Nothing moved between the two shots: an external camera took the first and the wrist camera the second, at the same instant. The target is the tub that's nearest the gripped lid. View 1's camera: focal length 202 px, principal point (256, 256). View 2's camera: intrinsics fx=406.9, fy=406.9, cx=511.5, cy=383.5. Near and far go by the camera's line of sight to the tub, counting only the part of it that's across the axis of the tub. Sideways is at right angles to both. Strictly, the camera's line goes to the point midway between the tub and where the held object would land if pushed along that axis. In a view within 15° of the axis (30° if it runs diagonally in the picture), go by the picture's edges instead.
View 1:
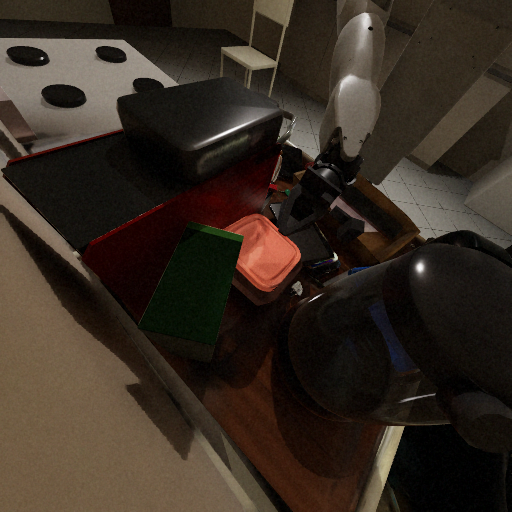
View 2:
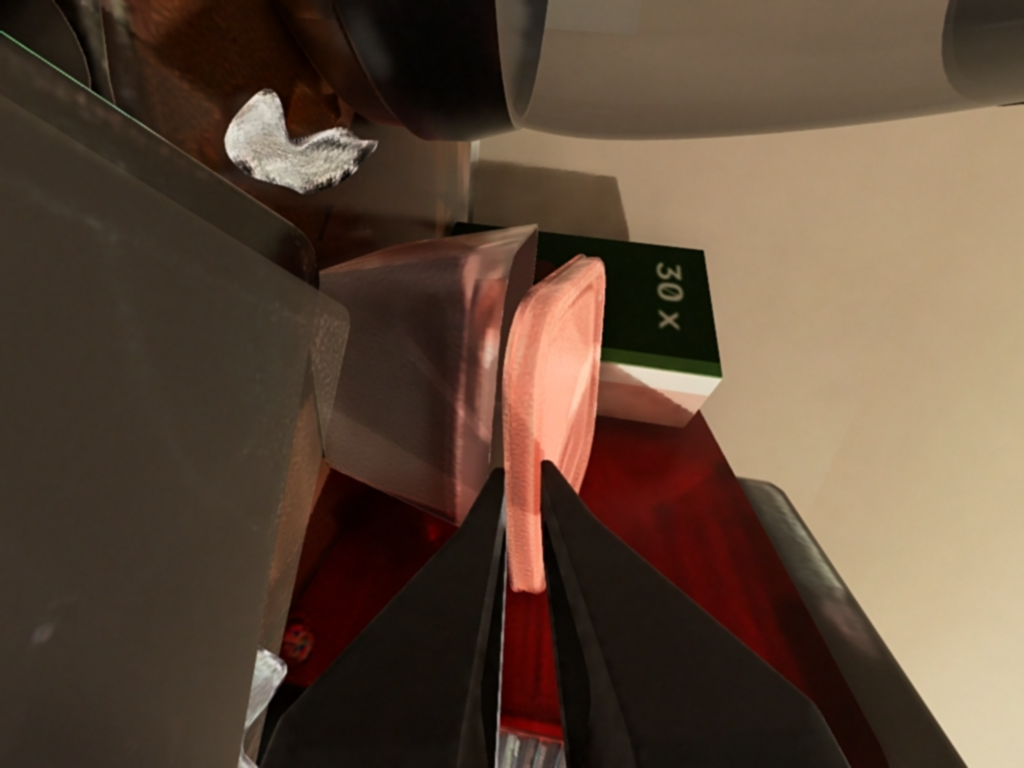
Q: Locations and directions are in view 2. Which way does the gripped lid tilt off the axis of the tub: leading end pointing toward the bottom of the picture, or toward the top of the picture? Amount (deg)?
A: down, 1 degree
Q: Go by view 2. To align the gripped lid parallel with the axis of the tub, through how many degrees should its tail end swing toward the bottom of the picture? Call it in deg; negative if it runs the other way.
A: 1
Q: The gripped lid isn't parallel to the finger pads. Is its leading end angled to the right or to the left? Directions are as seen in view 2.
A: left
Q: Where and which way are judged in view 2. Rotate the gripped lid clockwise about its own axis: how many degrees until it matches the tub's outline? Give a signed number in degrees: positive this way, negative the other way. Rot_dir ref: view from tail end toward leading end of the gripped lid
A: 0
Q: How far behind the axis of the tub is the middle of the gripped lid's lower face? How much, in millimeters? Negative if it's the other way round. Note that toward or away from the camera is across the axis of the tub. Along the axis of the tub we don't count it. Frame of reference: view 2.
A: 4.4
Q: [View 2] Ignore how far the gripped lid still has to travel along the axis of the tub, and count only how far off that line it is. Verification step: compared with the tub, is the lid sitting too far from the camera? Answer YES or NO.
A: YES
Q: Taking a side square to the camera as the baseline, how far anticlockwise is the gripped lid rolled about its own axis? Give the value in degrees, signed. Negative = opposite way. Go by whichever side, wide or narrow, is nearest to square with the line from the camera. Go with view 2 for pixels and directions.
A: 29
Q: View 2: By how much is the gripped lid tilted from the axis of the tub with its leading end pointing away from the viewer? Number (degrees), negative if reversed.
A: 14
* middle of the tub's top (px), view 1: (263, 262)
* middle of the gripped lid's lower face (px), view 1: (260, 249)
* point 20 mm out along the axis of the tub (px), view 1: (267, 255)
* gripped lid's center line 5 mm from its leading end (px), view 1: (262, 247)
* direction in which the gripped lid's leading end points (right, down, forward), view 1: [-0.42, 0.55, 0.72]
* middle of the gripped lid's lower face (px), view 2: (555, 407)
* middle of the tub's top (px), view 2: (514, 367)
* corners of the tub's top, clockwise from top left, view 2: (540, 218), (517, 410), (479, 566), (506, 256)
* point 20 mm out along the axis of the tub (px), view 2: (566, 374)
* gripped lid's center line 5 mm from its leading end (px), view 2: (567, 408)
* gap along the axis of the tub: 17.6 mm
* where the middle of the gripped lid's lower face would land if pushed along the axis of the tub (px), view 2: (510, 400)
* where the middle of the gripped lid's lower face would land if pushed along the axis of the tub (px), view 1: (257, 255)
